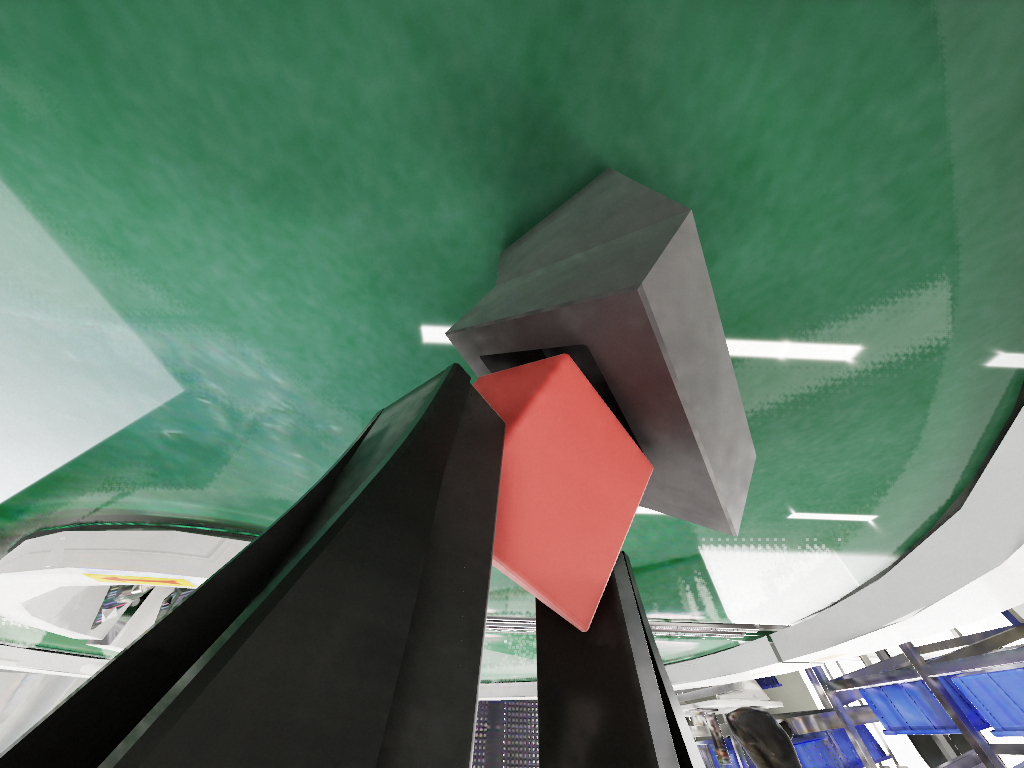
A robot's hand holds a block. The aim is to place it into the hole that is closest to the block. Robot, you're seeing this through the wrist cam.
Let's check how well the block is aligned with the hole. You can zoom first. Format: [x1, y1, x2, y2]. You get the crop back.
[370, 230, 740, 600]
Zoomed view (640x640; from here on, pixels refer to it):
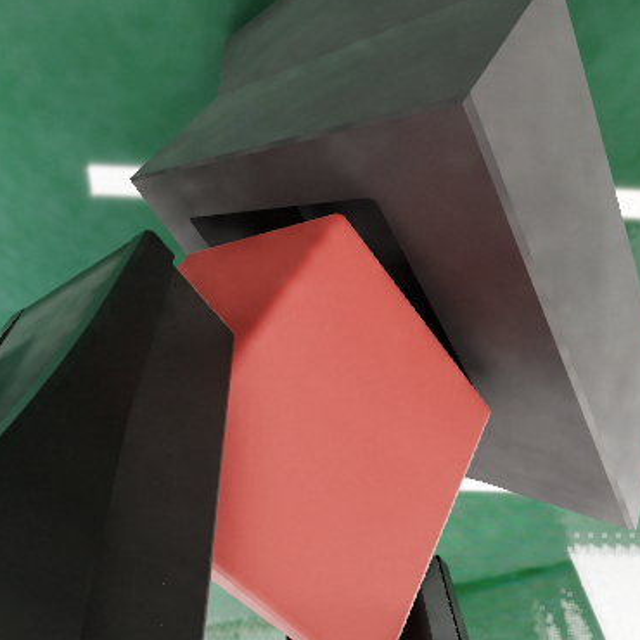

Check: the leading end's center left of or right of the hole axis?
Right

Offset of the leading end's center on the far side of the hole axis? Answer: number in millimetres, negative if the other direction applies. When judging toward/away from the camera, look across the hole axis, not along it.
-1.7

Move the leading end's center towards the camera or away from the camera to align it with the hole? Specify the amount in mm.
Away, 1.7 mm

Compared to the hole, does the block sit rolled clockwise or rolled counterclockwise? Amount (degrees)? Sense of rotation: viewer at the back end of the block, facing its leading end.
Counterclockwise, 9.1°

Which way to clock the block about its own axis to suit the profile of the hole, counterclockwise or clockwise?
Clockwise

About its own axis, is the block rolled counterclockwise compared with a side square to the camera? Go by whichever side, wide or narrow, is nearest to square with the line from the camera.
No

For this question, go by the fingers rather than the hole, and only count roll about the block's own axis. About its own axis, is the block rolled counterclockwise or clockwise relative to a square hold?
Counterclockwise

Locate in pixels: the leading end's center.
[325, 322]

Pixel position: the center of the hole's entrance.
[323, 302]

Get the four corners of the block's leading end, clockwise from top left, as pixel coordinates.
[189, 251], [342, 208], [495, 411], [314, 389]

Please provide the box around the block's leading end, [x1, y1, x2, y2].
[189, 208, 495, 411]

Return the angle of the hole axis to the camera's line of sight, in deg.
60.2°

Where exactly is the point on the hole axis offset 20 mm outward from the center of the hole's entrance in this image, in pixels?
[251, 408]

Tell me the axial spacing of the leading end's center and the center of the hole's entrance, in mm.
3.6 mm

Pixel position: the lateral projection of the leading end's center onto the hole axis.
[311, 319]

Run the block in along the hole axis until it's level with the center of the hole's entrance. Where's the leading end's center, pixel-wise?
[336, 304]

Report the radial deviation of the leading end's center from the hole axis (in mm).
2.4 mm
